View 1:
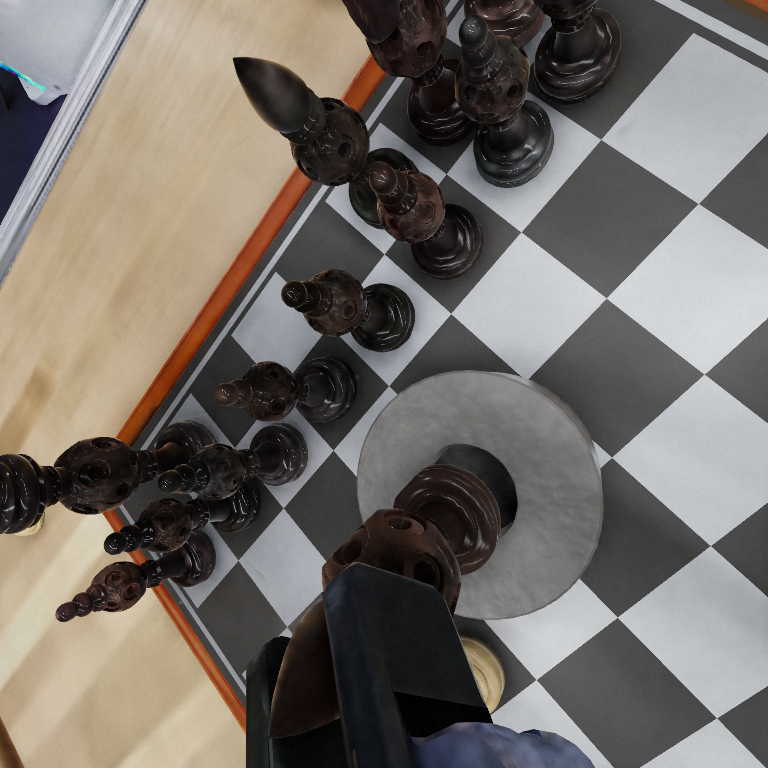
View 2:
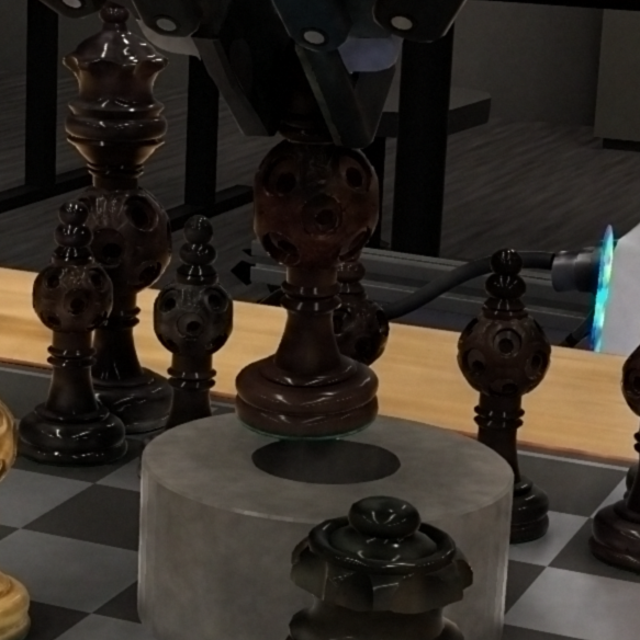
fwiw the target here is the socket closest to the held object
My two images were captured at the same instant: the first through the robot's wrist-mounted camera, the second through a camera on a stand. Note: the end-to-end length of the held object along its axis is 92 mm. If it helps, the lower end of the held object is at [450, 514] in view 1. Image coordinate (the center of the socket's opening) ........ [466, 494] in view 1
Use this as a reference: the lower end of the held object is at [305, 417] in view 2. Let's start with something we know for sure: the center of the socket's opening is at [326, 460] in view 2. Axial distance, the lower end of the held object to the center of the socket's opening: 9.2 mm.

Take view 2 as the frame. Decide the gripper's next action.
Tilt the held object's rear end 3 degrees to the far side, pivoting on its leading end. Move the held object 5 mm right and 1 mm to the near side. Then slide it straight in.
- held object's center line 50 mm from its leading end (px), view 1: [391, 587]
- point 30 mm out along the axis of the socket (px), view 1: [438, 520]
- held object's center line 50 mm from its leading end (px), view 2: [312, 188]
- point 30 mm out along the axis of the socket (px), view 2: [333, 324]
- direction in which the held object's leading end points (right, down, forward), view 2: [-0.01, 0.96, 0.28]
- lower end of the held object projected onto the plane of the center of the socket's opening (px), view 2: [303, 458]
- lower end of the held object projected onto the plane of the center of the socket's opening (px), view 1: [458, 507]

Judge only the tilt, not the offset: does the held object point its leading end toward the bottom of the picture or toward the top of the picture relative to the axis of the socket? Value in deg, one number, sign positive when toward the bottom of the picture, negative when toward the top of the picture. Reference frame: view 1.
-2

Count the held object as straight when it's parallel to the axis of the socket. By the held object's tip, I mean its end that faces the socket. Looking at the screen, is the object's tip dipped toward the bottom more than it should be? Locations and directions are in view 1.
No
